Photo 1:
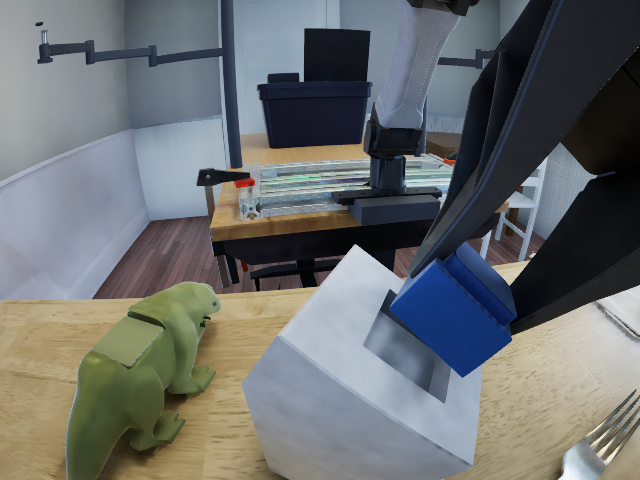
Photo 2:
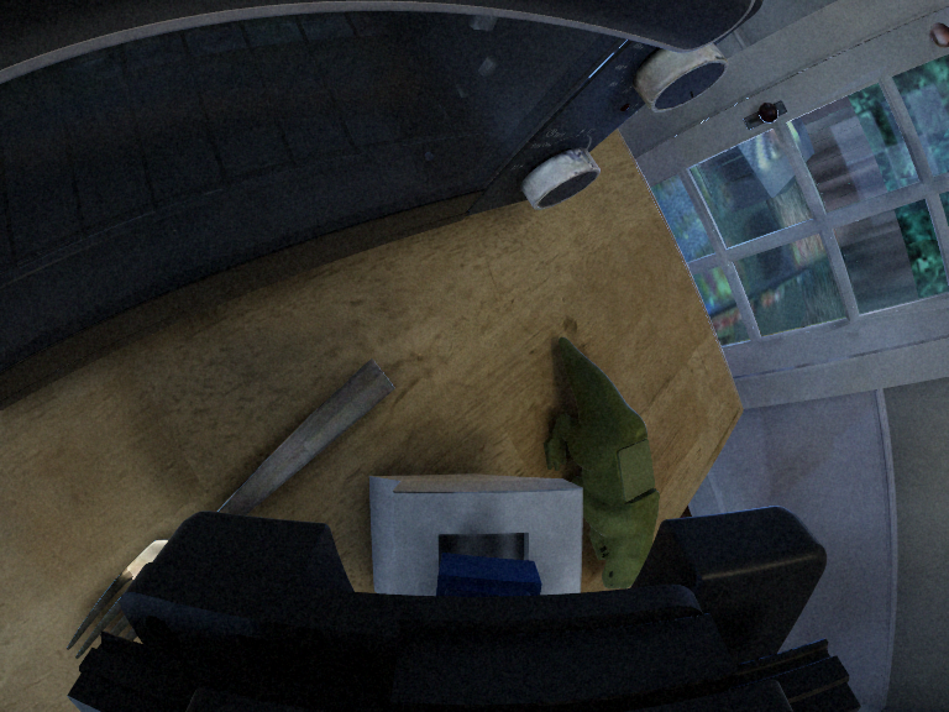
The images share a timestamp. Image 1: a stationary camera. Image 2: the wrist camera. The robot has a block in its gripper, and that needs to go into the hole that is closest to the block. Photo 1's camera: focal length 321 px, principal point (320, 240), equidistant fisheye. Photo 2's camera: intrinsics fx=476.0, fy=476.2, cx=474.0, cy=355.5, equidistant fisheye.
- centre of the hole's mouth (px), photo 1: (415, 342)
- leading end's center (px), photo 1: (434, 320)
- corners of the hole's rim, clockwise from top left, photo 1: (389, 288), (455, 338), (445, 404), (362, 345)
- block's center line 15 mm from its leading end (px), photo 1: (466, 291)
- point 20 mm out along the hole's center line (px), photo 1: (457, 305)
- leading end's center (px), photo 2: (483, 597)
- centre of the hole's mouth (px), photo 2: (483, 576)
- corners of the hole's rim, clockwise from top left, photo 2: (437, 534), (528, 532), (527, 614), (439, 617)
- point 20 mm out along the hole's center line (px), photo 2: (488, 595)
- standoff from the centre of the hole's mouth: 7.5 mm
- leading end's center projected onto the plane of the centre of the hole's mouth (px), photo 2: (481, 590)
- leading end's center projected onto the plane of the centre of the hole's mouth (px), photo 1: (420, 333)
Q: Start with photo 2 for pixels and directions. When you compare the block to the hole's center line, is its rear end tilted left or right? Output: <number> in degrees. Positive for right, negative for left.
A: -4
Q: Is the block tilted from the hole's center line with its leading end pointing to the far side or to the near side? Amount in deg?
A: 5° to the near side
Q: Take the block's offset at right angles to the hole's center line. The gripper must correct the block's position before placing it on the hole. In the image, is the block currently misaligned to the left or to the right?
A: To the left
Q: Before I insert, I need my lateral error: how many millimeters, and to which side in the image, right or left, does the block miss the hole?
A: 1.8 mm, left
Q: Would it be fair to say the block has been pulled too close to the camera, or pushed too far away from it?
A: pushed
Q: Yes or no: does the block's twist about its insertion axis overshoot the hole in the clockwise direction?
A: Yes
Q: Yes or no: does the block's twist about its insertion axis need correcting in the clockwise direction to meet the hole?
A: No
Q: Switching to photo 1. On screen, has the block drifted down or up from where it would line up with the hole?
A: Up
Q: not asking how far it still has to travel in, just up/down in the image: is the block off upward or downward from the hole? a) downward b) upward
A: b
